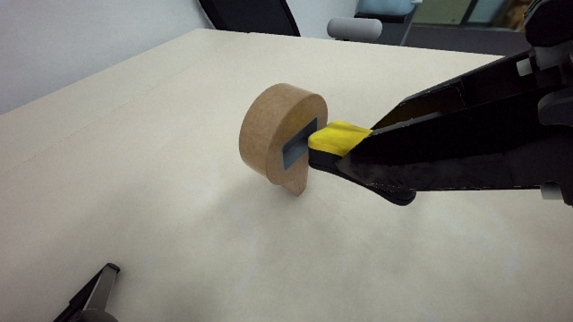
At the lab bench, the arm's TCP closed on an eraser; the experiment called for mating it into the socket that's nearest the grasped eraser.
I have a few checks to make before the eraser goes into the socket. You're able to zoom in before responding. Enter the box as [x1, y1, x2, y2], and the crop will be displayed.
[250, 80, 350, 180]
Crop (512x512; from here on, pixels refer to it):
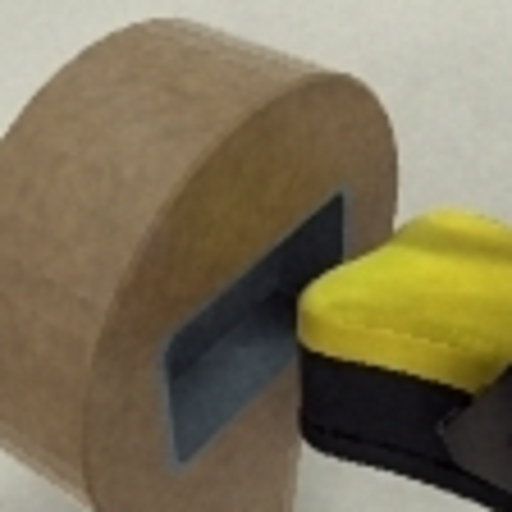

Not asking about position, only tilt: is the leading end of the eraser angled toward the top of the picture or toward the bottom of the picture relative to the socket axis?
Down

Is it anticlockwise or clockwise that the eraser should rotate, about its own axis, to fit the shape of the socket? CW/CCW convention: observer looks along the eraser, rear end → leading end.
Anticlockwise

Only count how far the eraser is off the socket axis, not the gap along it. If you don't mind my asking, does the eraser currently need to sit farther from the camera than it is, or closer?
closer

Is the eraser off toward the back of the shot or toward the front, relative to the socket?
Toward the back

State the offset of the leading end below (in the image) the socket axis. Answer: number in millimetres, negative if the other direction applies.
-7.3

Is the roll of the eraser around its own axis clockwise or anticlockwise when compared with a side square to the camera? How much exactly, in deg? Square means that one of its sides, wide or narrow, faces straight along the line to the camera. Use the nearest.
Anticlockwise, 34°

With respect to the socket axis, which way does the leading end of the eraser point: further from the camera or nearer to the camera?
Further

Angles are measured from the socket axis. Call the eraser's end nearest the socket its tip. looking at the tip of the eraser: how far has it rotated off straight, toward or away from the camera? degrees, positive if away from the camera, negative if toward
+9°

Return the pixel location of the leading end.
[356, 316]

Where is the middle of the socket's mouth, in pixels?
[262, 327]

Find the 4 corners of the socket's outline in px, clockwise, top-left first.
[161, 347], [346, 185], [339, 312], [178, 469]

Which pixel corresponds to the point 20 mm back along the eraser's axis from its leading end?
[482, 357]

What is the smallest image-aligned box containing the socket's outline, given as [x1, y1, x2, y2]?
[161, 185, 346, 469]

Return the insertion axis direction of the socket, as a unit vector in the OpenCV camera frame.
[-0.76, -0.46, 0.47]

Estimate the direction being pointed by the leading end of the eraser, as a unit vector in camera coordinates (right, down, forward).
[-0.72, -0.33, 0.61]

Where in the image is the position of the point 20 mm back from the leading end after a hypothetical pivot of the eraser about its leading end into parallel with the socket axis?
[481, 377]

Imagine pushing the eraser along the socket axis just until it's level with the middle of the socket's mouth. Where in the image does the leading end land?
[315, 296]
